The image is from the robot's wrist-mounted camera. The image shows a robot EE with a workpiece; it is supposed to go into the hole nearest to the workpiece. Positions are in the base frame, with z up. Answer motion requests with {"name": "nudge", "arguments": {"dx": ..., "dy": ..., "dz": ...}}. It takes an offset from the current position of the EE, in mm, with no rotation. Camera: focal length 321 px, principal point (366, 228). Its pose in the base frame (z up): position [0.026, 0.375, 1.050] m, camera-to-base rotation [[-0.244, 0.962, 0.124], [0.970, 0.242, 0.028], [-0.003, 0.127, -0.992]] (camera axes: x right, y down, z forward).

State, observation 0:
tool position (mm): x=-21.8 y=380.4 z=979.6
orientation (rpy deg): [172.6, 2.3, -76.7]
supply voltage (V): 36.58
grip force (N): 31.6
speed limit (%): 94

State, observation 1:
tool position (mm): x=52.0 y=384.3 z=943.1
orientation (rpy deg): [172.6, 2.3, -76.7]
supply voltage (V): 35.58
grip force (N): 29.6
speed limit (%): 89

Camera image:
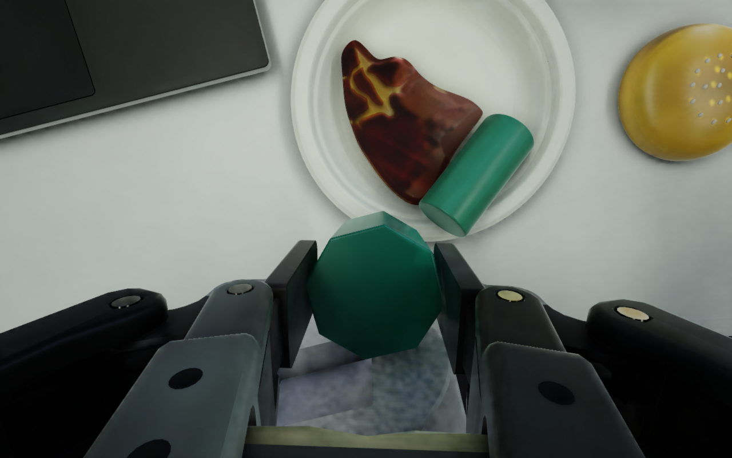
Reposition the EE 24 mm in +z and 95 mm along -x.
{"name": "nudge", "arguments": {"dx": -95.0, "dy": 0.0, "dz": 24.0}}
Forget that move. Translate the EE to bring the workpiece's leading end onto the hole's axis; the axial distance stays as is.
{"name": "nudge", "arguments": {"dx": 13.5, "dy": -24.6, "dz": 10.3}}
